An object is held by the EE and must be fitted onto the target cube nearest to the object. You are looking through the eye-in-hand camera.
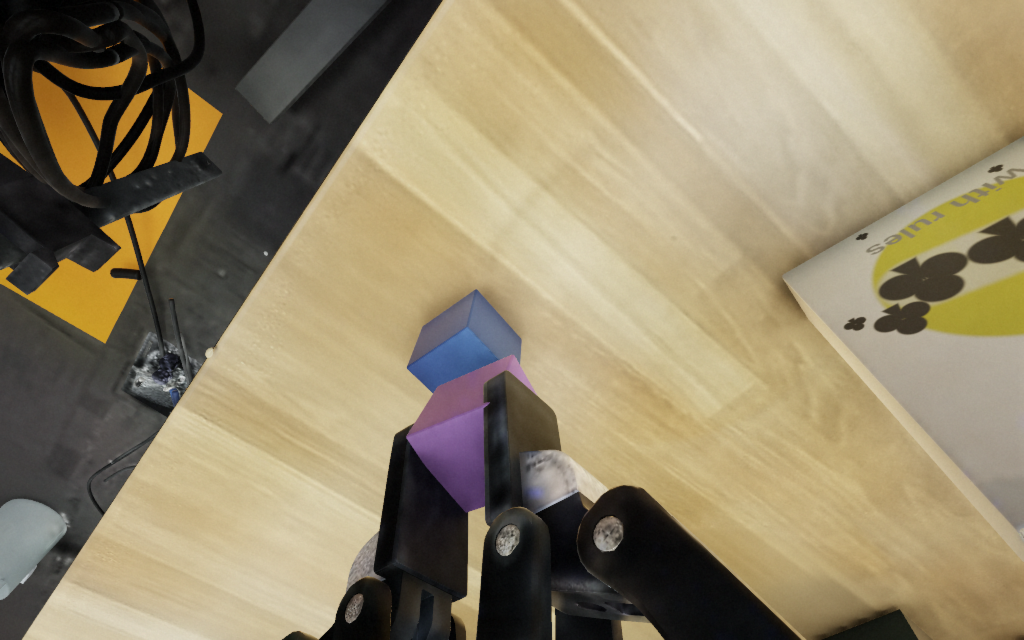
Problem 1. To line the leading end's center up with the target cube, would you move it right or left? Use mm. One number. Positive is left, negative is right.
11

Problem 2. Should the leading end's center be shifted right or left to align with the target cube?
left

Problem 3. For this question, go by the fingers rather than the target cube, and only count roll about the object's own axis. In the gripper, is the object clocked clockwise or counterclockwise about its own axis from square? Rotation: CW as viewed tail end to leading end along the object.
clockwise

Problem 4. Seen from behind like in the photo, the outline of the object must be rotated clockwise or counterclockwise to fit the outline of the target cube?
counterclockwise

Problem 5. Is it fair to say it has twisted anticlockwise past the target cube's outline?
No

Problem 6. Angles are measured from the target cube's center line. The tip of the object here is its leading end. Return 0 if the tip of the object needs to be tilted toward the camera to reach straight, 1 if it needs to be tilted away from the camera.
0

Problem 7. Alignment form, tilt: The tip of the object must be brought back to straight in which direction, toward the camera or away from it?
The tip must be brought back 7° toward the camera.

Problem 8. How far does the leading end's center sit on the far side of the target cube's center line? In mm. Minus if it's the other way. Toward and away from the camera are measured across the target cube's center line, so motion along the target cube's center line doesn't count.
-3

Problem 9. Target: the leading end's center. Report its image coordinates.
[496, 406]

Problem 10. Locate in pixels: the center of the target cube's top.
[462, 375]

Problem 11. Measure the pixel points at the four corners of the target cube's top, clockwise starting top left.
[404, 368], [467, 326], [520, 383], [458, 419]

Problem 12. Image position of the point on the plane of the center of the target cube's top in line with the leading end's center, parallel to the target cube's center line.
[500, 374]

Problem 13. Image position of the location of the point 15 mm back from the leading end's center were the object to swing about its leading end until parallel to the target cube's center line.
[492, 444]
